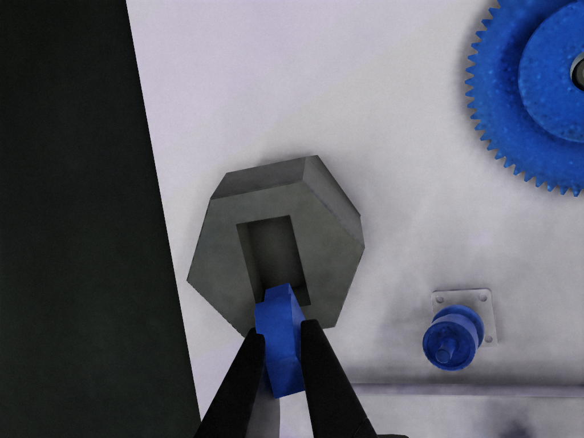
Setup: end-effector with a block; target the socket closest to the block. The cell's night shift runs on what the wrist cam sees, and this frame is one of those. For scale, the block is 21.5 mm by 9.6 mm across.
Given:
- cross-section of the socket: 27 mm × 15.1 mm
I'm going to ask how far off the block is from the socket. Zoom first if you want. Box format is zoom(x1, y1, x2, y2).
zoom(150, 168, 420, 438)
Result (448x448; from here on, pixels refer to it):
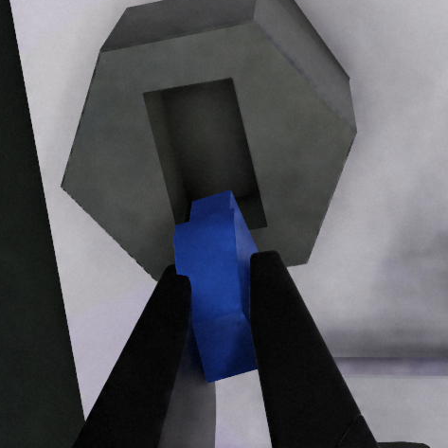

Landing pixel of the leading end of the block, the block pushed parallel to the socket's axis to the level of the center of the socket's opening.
(236, 219)

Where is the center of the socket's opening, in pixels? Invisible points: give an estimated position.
(206, 161)

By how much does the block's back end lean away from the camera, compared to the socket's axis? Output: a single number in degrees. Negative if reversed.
5

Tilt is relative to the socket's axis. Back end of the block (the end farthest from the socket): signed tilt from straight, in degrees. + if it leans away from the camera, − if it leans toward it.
5°

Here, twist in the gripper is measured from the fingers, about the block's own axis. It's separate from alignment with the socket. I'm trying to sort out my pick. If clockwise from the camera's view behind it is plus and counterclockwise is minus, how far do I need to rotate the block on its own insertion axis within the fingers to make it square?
10°

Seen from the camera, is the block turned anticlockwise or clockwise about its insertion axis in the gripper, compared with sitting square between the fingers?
Anticlockwise

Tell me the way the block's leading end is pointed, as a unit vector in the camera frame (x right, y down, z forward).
[0.04, -0.40, 0.92]

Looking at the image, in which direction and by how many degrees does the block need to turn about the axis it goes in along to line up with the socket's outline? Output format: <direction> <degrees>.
clockwise 9

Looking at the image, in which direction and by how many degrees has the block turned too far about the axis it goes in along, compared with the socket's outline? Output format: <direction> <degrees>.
counterclockwise 9

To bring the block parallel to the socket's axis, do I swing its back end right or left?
left

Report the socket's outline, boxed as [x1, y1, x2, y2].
[141, 75, 267, 242]

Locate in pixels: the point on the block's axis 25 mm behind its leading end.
(226, 340)

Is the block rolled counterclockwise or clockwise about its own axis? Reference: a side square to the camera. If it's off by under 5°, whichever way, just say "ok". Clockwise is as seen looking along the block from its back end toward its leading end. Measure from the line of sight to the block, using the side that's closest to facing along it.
counterclockwise

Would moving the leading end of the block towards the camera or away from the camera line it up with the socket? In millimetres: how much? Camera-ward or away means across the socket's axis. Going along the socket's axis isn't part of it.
towards, 10 mm

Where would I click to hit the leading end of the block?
(233, 243)
